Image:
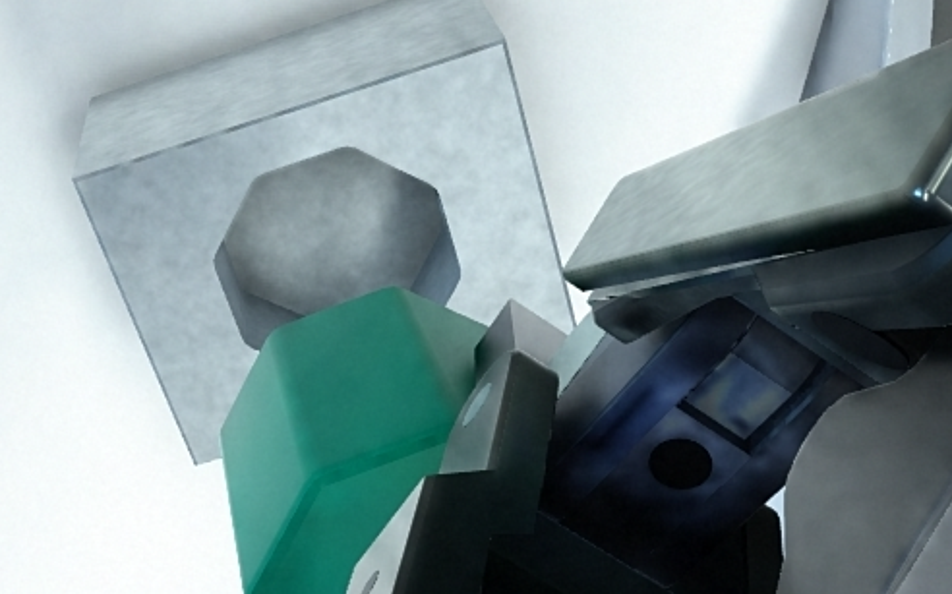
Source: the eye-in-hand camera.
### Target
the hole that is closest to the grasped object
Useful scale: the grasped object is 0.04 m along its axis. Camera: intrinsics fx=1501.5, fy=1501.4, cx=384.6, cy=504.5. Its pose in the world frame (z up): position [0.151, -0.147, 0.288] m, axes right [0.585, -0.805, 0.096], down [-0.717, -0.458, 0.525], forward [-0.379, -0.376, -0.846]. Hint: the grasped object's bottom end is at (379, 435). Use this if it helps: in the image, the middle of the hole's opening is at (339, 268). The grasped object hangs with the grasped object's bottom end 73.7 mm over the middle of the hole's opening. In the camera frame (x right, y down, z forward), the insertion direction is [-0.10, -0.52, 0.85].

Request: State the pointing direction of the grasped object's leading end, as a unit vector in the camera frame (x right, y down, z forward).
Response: [-0.17, -0.48, 0.86]

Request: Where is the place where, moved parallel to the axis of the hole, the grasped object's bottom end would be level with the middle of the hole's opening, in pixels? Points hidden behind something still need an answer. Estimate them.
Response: (339, 225)

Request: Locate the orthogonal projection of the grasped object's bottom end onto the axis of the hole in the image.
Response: (379, 487)

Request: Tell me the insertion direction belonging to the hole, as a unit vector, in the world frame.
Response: [0.00, 0.00, -1.00]

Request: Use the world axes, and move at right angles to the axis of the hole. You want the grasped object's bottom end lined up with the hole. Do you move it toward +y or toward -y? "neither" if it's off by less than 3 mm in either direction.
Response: -y

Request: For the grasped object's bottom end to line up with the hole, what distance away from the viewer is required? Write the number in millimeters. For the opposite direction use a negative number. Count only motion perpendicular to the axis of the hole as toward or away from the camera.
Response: 7.8

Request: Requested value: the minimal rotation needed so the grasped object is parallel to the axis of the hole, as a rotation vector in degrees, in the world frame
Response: [-2, -5, 0]

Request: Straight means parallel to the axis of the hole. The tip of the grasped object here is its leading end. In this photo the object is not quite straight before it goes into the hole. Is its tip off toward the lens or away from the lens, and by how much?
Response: Away from the lens, 2.1°

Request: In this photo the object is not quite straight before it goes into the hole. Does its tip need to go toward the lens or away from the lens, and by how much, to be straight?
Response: Toward the lens, 2.1°

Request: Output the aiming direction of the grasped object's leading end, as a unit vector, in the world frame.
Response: [-0.08, 0.03, -1.00]

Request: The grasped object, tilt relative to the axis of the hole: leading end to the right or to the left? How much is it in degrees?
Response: left, 4.4 degrees

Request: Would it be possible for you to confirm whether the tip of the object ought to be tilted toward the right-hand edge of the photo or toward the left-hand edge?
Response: It ought to be tilted toward the right-hand edge.
